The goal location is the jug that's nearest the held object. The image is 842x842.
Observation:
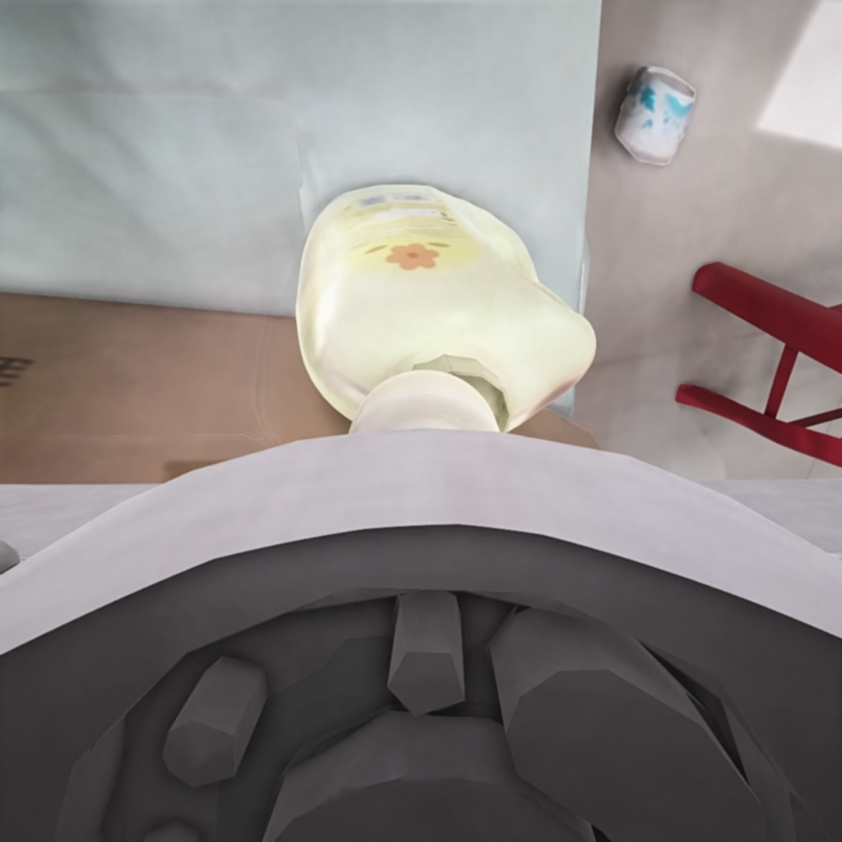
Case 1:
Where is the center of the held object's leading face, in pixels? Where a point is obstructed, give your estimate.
(424, 441)

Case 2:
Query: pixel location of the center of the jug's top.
(453, 423)

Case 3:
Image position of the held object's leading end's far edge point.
(444, 505)

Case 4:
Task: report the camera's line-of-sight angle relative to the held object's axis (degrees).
18 degrees

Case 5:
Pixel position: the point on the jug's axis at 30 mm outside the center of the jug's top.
(471, 469)

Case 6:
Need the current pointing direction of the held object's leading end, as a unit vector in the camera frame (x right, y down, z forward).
[0.01, -0.27, 0.96]

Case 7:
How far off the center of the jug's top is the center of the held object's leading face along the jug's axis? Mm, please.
14.5 mm

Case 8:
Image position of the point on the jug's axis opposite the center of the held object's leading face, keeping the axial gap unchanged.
(461, 444)

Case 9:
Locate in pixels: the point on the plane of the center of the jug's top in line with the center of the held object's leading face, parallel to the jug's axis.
(418, 420)

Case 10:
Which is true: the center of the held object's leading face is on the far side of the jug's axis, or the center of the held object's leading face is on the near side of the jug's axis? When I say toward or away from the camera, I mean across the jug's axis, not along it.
Near side

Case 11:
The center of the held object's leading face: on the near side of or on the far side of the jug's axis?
Near side

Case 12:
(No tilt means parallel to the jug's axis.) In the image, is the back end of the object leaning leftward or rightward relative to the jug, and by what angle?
Leftward, 4°

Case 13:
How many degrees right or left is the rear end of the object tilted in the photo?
4° left.

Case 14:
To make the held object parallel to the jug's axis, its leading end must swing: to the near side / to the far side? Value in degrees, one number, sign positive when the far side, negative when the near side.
-22

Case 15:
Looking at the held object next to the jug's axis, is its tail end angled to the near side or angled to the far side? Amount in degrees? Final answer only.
Near side, 22 degrees

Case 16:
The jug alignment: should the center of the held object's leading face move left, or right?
Right

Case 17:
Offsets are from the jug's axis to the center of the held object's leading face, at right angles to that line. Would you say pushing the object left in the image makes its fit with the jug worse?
Yes

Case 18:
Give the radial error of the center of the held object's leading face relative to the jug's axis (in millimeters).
15.7 mm
